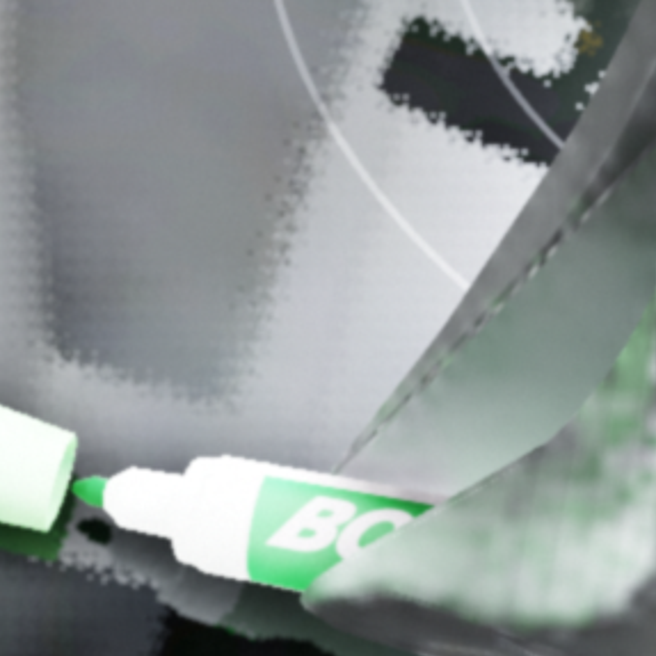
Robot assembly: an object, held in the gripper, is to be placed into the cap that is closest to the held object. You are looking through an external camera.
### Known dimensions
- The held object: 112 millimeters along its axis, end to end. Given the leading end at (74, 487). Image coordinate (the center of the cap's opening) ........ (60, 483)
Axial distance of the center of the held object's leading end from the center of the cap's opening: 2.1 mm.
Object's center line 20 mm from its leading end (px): (196, 510)
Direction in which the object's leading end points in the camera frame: [-0.95, -0.19, 0.24]
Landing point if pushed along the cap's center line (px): (60, 483)
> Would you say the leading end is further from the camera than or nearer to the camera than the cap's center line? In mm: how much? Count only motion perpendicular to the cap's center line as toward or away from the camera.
Unclear from this view: somewhere between 8.0 mm nearer and 3.0 mm further. A closer look or another angle would help.
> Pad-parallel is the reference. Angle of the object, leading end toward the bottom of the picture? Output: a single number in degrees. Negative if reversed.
0
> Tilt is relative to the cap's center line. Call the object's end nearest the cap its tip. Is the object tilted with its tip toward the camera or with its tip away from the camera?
It's tilted 17° with its tip away from the camera.
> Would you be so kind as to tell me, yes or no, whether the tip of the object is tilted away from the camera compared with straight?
Yes
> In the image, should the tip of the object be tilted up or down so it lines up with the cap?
up
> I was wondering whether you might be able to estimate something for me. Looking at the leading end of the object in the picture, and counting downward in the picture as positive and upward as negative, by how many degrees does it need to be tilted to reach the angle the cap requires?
-5°
